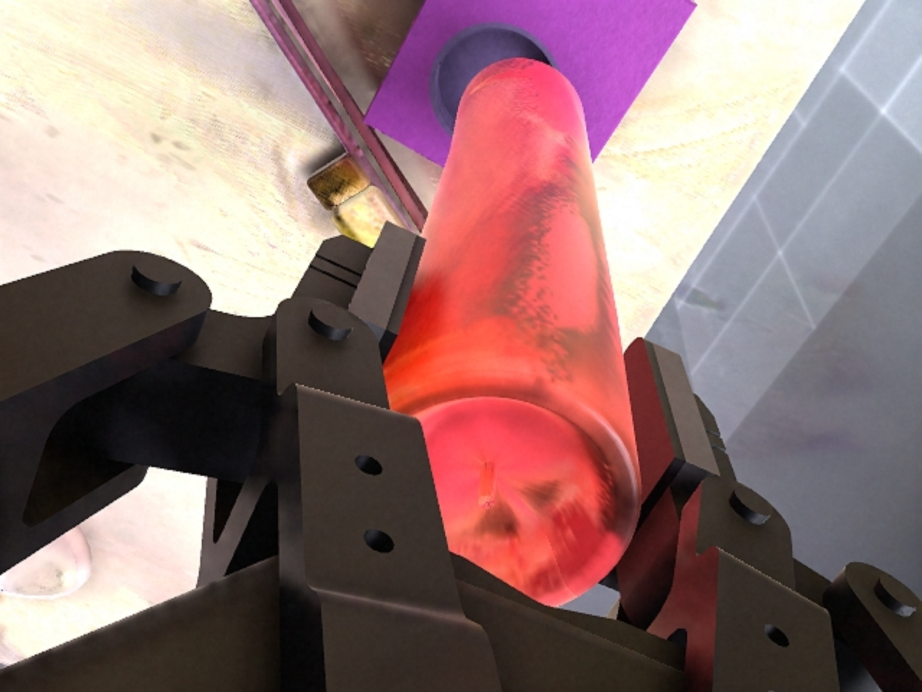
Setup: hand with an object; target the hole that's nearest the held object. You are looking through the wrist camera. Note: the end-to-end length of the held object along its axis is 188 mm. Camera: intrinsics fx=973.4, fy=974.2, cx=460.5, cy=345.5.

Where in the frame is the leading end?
(520, 121)

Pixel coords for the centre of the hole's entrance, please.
(495, 90)

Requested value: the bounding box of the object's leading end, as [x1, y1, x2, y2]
[457, 57, 583, 181]

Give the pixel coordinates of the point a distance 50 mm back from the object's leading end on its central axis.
(513, 172)

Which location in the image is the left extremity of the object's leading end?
(457, 119)

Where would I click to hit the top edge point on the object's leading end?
(522, 55)

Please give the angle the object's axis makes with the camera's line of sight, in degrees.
15°

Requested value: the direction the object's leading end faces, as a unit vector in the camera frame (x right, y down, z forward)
[0.09, -0.46, 0.88]

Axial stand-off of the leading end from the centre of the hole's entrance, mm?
Hard to tell from nearly end-on: roughly 10 to 43 mm. A look from the side would help.

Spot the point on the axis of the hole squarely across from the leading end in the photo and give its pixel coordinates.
(491, 111)

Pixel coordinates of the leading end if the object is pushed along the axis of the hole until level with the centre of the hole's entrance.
(522, 99)

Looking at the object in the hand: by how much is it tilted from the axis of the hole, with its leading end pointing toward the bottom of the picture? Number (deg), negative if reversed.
+1

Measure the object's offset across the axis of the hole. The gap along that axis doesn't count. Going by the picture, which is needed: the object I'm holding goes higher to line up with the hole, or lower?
higher

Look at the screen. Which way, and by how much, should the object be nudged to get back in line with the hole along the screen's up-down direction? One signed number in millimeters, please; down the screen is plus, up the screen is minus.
-2.7 mm

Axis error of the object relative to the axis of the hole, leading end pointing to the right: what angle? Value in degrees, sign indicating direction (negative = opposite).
0
